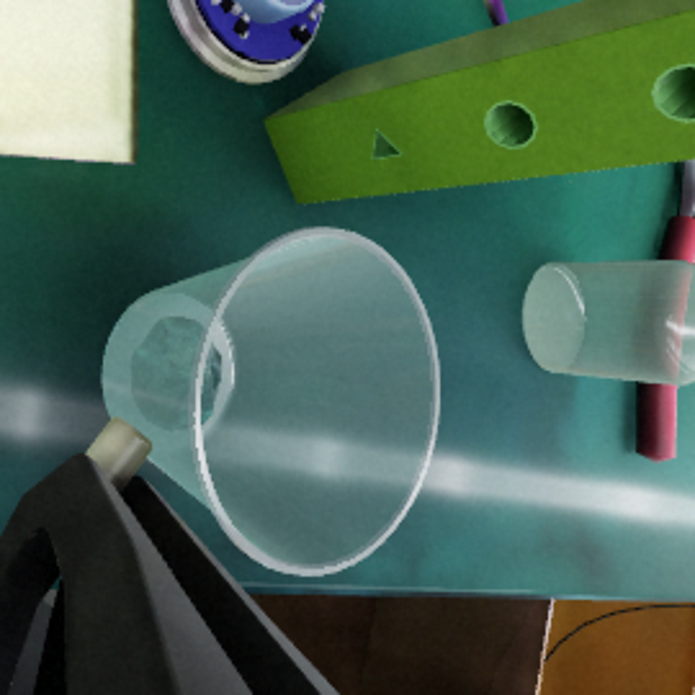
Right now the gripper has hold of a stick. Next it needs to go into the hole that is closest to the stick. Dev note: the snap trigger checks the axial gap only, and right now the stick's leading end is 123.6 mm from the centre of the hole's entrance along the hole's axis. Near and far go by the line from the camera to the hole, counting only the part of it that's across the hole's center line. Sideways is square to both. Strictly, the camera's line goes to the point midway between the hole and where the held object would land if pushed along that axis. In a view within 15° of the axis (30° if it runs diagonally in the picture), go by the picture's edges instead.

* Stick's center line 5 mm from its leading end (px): [116, 454]
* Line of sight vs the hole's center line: 35°
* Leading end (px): [135, 429]
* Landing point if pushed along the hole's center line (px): [514, 130]

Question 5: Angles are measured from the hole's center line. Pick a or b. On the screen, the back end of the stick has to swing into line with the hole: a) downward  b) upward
b

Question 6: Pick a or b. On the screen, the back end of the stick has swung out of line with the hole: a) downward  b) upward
a
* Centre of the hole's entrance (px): [510, 125]

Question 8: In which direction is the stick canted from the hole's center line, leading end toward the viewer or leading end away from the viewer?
Toward
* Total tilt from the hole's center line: 25°
